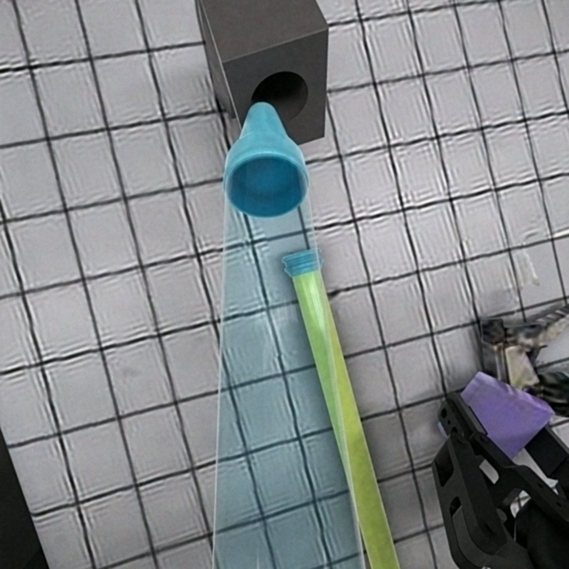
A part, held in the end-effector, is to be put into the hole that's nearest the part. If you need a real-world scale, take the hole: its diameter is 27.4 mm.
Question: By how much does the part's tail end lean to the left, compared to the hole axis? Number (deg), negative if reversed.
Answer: 9
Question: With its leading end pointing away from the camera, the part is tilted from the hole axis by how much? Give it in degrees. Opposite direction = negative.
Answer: 14
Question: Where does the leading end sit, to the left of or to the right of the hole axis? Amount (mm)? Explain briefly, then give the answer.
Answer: Leading end at (262, 115), hole at (279, 100)
Gap along the axis ≈ 8.6 mm
Pushed straight in, it lands at (257, 100)
Its miss has a component of 21.1 px to the left
Scale that way ≈ 2.25 px/mm
Offset = 21.1 / 2.25 = 9.4 mm
Final answer: left, 9.4 mm
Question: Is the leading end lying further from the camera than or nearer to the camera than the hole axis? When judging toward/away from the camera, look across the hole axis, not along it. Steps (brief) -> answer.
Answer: Leading end at (262, 115), hole at (279, 100)
Gap along the axis ≈ 8.6 mm
Pushed straight in, it lands at (257, 100)
Its miss has a component of 9.7 px nearer to the camera
Scale that way ≈ 1.87 px/mm
Offset = 9.7 / 1.87 = 5.2 mm
Final answer: nearer
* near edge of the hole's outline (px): (271, 74)
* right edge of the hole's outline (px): (307, 87)
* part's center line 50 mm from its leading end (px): (267, 198)
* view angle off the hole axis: 43 degrees
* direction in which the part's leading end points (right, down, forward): [-0.07, -0.87, 0.49]
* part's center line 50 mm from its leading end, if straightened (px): (296, 210)
